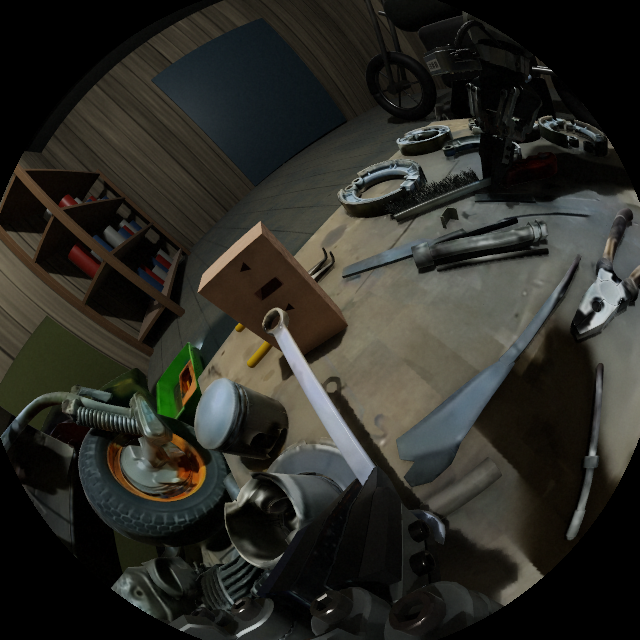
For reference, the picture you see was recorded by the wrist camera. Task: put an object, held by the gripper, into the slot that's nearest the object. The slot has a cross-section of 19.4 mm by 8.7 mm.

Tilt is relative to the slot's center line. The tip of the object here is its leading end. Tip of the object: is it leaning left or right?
Left.
